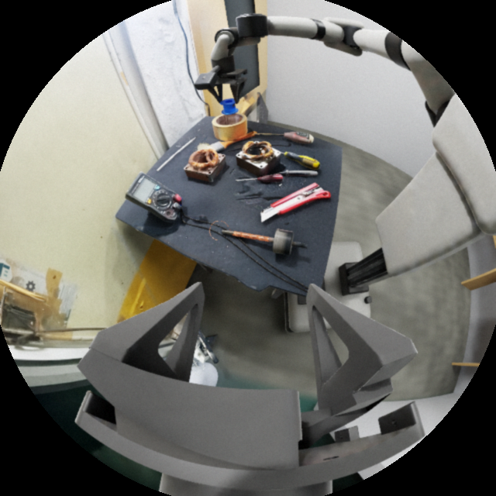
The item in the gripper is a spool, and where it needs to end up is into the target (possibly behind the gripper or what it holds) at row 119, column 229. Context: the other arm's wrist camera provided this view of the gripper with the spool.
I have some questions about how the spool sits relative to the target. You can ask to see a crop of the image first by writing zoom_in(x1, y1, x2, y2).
zoom_in(180, 70, 280, 170)
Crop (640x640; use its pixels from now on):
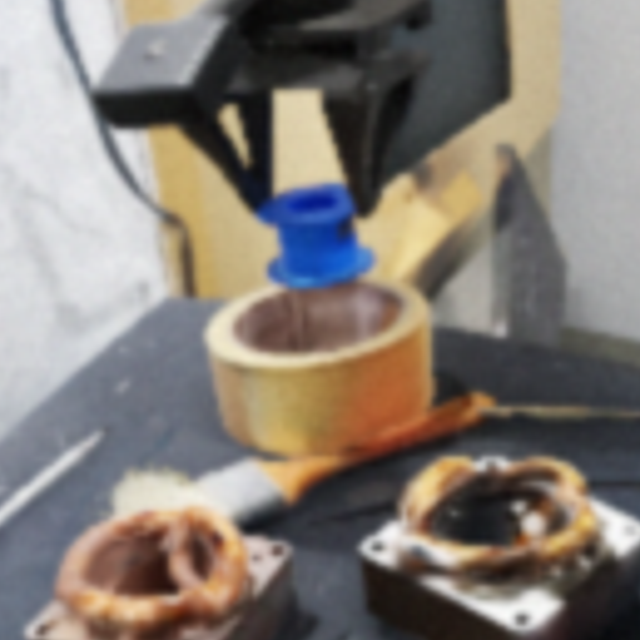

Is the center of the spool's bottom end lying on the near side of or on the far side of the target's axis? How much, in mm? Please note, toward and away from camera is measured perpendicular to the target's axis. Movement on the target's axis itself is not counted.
Can't tell exactly from this view: somewhere between 4.0 mm to the near side and 19.0 mm to the far side. A closer look or another angle would help.

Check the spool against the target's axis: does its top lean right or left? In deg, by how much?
1° left

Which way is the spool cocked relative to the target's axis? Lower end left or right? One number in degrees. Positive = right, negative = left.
1

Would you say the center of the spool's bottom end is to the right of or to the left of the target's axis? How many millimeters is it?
Hard to tell from this view: somewhere between 0.0 mm and 10.0 mm right. I'd look again from closer, or from another side.
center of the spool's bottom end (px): [321, 265]
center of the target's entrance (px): [315, 316]
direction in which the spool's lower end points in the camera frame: [0.06, 0.36, 0.93]
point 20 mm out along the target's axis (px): [311, 281]
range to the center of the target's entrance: 58.5 cm

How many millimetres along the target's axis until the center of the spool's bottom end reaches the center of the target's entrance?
Can't tell exactly at this size: about 0 to 38 mm. A closer look would help.
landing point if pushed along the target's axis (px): [327, 314]
